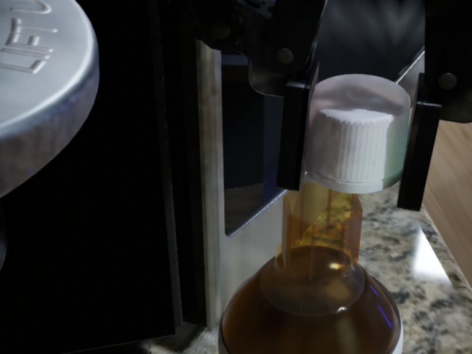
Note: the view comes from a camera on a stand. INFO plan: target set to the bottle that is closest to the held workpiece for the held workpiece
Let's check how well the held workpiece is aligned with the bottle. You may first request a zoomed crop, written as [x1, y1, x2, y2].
[252, 100, 472, 320]
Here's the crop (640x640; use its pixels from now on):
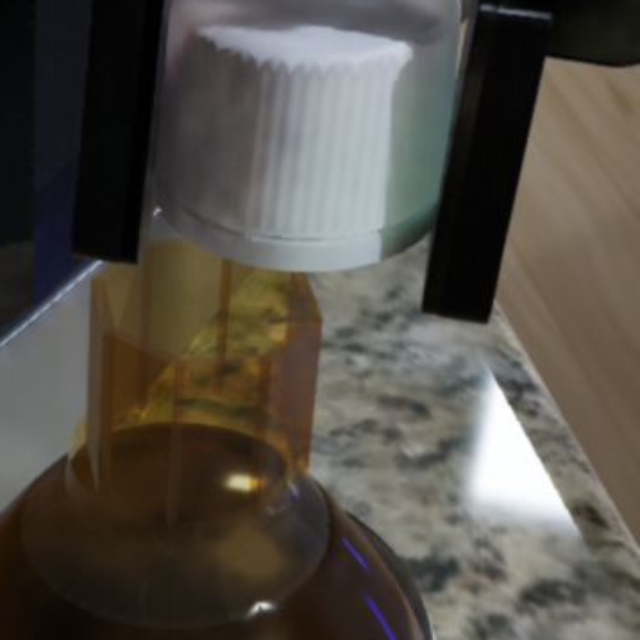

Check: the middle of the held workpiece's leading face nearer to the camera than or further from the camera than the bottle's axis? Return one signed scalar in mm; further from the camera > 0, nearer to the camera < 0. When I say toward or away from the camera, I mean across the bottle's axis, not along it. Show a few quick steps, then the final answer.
Leading end at (297, 192), bottle at (205, 297)
Gap along the axis ≈ 14.5 mm
Pushed straight on, it lands at (288, 303)
Its miss has a component of 0.3 px nearer to the camera
Scale that way ≈ 5.27 px/mm
Offset = 0.3 / 5.27 = 0.1 mm
Answer: -0.1

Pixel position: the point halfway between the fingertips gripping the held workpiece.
(280, 255)

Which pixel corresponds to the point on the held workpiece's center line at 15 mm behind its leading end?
(304, 68)

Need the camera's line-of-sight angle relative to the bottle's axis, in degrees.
55°

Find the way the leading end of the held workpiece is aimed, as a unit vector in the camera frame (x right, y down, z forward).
[0.03, 0.84, 0.54]

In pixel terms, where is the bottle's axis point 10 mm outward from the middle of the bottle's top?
(209, 221)

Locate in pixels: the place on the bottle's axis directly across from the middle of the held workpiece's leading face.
(211, 186)

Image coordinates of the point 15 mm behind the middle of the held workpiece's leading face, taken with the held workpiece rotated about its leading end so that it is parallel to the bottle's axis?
(306, 69)

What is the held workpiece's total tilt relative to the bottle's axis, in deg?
1°
